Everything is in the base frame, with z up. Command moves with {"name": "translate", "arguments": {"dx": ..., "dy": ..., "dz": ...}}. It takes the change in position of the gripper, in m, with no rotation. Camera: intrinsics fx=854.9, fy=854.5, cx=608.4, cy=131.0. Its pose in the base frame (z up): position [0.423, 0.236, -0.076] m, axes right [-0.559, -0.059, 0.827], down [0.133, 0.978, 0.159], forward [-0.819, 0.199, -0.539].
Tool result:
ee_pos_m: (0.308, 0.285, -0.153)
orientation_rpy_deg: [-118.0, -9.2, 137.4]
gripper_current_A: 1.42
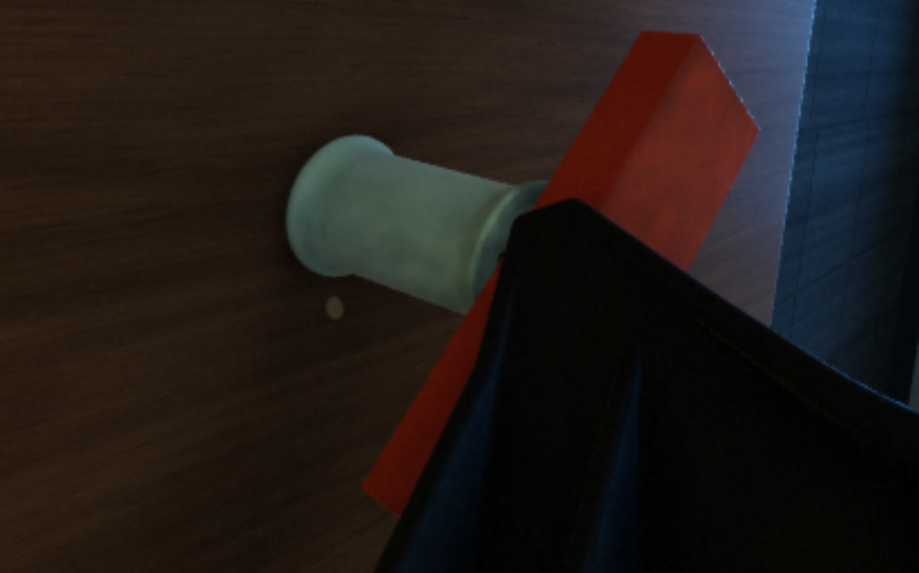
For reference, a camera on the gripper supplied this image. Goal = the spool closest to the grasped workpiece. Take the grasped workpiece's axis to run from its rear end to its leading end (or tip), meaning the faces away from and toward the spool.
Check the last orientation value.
[-118.0, -9.2, 137.4]
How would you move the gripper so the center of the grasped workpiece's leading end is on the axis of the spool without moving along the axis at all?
{"name": "translate", "arguments": {"dx": -0.001, "dy": 0.000, "dz": 0.000}}
